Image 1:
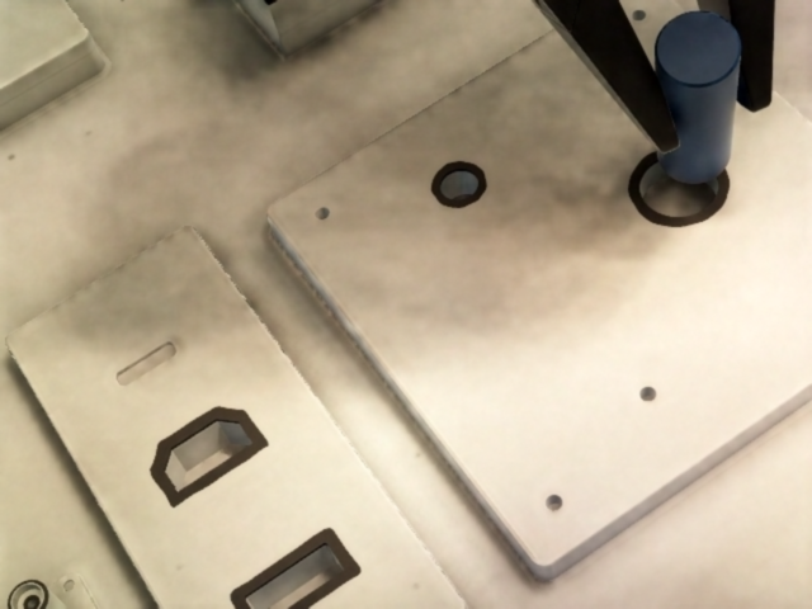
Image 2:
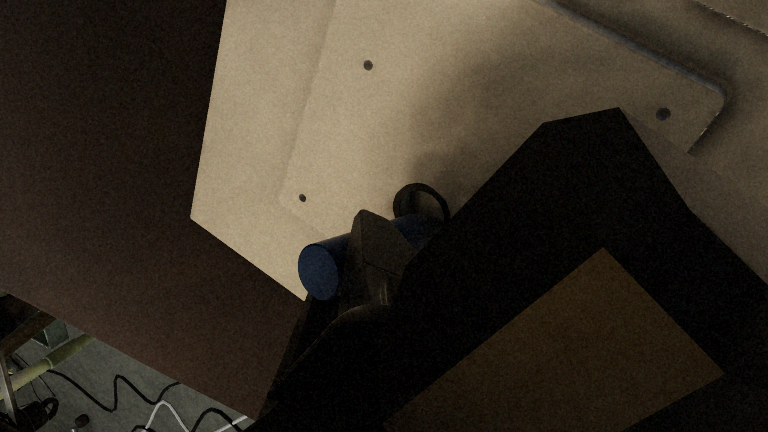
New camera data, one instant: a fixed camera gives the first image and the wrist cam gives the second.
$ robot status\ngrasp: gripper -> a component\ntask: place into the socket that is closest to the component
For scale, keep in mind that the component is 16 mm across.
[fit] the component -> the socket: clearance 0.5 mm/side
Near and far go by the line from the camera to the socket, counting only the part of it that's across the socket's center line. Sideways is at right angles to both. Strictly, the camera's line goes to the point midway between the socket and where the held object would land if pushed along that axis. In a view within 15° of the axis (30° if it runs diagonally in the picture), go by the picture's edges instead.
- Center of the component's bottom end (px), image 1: (693, 150)
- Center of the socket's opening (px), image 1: (678, 185)
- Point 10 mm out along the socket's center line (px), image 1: (678, 157)
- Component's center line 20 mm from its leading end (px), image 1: (695, 112)
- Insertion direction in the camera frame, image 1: [0.17, 0.53, 0.83]
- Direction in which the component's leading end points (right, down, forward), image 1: [0.17, 0.30, 0.94]
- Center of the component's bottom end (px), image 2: (415, 236)
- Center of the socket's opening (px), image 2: (421, 213)
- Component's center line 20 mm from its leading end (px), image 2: (380, 249)
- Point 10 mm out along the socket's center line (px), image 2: (408, 225)
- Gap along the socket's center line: 4.3 mm
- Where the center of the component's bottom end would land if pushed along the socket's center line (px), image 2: (420, 231)
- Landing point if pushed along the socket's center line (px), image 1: (694, 162)

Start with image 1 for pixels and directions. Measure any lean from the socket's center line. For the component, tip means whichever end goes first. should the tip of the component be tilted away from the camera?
no

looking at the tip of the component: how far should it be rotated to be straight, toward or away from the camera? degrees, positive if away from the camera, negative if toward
-14°

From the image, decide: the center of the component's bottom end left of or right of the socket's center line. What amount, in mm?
3.4 mm right

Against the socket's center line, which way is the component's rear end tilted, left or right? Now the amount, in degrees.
1° right

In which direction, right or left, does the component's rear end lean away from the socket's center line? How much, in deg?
1° right

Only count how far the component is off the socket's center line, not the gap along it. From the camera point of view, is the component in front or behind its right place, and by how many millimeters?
Behind, 6.0 mm

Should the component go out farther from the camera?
No

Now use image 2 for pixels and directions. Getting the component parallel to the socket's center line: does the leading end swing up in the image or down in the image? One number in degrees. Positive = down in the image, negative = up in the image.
-14

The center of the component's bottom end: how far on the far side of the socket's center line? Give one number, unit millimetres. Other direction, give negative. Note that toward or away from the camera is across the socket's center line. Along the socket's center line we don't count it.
+5.3

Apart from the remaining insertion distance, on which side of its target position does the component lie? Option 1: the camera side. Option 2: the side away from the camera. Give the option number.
2
